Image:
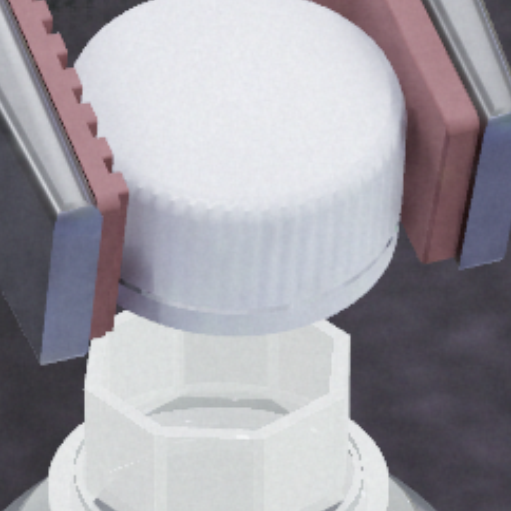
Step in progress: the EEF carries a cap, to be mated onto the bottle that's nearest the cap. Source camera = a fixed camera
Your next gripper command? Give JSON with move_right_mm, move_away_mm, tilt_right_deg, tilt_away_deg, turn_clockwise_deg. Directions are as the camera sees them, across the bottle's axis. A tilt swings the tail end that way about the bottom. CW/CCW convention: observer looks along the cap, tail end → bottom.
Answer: {"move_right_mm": -1.1, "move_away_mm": -2.1, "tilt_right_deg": -3, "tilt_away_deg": 9, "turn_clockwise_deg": 0}
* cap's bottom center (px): [228, 217]
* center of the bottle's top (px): [217, 361]
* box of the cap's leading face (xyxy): [59, 103, 398, 336]
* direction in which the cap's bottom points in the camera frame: [-0.02, 0.71, 0.71]
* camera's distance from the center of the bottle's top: 53.2 cm
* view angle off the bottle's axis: 55°
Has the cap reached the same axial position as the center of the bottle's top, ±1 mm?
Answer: no
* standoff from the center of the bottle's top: 14 mm
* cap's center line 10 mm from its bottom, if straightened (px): [228, 123]
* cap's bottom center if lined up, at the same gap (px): [216, 230]
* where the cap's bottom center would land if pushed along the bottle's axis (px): [229, 348]
